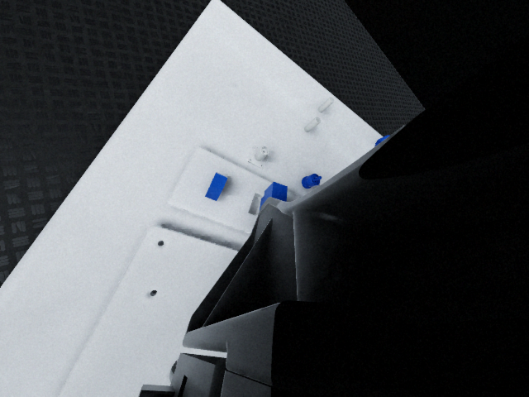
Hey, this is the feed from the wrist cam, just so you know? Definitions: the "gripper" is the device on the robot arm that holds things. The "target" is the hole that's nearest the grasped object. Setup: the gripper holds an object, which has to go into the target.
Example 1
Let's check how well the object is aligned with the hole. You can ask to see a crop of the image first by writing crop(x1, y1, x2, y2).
crop(220, 150, 320, 250)
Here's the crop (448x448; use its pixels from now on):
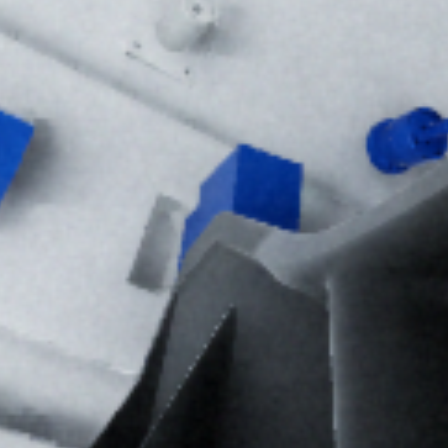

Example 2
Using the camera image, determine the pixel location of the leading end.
(199, 264)

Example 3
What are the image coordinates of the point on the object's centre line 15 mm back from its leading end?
(234, 236)

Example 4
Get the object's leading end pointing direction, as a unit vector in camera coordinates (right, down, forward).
[-0.39, 0.37, 0.84]

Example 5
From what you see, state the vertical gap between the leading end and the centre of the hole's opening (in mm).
4.9 mm

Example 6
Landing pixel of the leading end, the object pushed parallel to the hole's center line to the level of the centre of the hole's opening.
(189, 266)

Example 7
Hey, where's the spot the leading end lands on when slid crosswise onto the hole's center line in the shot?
(176, 243)

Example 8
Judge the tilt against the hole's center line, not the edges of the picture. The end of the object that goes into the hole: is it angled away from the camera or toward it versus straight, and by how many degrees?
Toward the camera, 4°

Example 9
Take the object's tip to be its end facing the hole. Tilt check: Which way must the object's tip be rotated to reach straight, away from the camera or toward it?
The tip must be rotated 4° away from the camera.

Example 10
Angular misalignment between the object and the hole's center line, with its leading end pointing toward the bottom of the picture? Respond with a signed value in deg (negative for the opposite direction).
13
